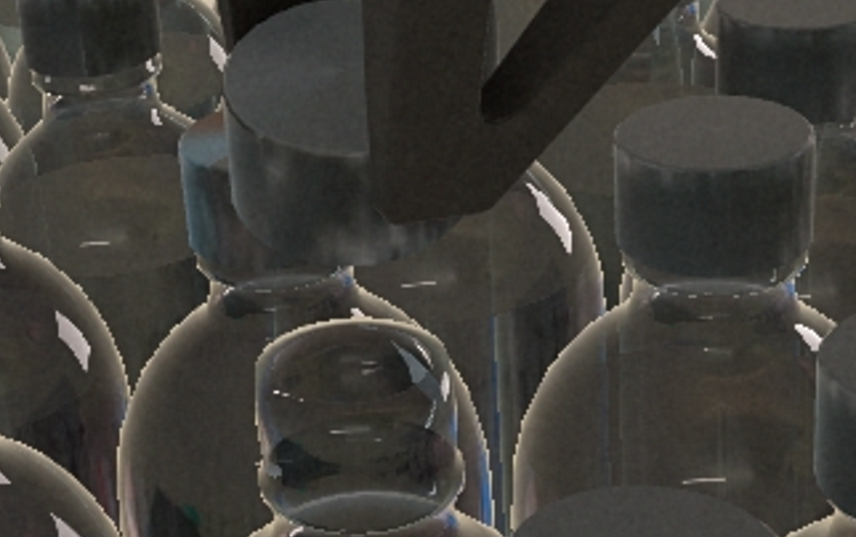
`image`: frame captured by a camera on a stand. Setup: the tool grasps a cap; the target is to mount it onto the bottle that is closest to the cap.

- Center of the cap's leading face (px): [351, 182]
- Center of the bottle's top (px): [351, 362]
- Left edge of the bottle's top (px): [253, 369]
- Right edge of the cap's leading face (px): [473, 174]
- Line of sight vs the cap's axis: 48°
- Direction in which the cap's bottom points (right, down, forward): [0.15, 0.73, 0.66]
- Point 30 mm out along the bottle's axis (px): [332, 146]
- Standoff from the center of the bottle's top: 29.2 mm
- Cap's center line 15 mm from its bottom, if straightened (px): [341, 63]
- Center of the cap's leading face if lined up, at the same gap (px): [333, 153]
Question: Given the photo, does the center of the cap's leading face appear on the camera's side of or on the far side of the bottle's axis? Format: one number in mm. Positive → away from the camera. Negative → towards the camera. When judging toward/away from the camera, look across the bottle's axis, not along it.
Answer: -9.1
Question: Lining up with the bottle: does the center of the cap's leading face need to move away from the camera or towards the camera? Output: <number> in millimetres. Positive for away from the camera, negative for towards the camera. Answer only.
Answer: +9.1
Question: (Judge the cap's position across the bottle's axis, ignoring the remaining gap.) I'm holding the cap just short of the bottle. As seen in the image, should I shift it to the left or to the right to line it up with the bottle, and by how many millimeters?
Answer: To the left, 1.8 mm
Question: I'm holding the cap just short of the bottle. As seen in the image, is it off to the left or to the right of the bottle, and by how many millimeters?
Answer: To the right, 1.8 mm
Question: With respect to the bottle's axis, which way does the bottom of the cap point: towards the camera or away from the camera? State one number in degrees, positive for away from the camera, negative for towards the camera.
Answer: +18
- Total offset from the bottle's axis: 9.2 mm
